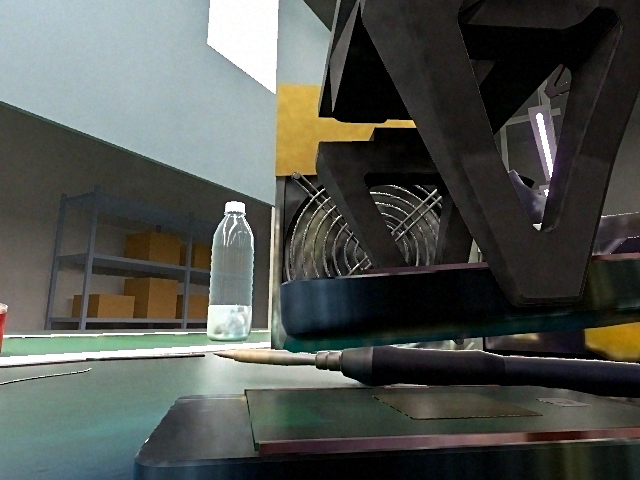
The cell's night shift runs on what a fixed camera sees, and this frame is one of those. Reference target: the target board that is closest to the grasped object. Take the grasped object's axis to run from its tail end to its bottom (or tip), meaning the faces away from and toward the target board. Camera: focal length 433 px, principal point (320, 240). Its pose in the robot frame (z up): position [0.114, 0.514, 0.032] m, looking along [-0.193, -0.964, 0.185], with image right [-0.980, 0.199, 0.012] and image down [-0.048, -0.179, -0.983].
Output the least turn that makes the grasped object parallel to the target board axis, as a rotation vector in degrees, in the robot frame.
[-7, -4, 0]

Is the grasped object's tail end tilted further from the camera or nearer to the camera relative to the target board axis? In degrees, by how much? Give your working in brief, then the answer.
If it were straight, the grasped object would be seen about 89° from end-on
It's seen about 93° from end-on
Its tail end leans 93 - 89 = 4° further from the camera, so its bottom points nearer to the camera
=> further, 4 degrees

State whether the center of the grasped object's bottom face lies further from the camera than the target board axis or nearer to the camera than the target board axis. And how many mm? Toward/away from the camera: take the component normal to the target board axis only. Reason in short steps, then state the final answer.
Bottom at (489, 332), target board at (440, 403)
Gap along the axis ≈ 14.9 mm
Pushed straight on, it lands at (492, 391)
Its miss has a component of 15.0 px further from the camera
Scale that way ≈ 0.66 px/mm
Offset = 15.0 / 0.66 = 22.7 mm
=> further, 22.7 mm

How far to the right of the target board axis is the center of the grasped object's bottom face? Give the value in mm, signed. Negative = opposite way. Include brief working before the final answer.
Bottom at (489, 332), target board at (440, 403)
Gap along the axis ≈ 14.9 mm
Pushed straight on, it lands at (492, 391)
Its miss has a component of 52.6 px to the right
Scale that way ≈ 4.4 px/mm
Offset = 52.6 / 4.4 = 12.0 mm
=> 12.0

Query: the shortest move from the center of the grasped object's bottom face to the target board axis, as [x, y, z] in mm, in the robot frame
[21.7, 13.9, 0.0]

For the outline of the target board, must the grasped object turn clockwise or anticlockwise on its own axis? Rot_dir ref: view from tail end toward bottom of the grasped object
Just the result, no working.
anticlockwise

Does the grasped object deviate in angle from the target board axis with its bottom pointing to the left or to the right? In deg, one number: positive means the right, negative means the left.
7

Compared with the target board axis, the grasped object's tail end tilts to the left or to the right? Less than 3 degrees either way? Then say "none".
left
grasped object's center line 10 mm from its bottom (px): (482, 295)
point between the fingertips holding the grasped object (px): (475, 323)
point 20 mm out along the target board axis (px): (437, 311)
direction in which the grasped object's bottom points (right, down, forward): [0.09, 0.95, -0.29]
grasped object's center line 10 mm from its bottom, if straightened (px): (487, 295)
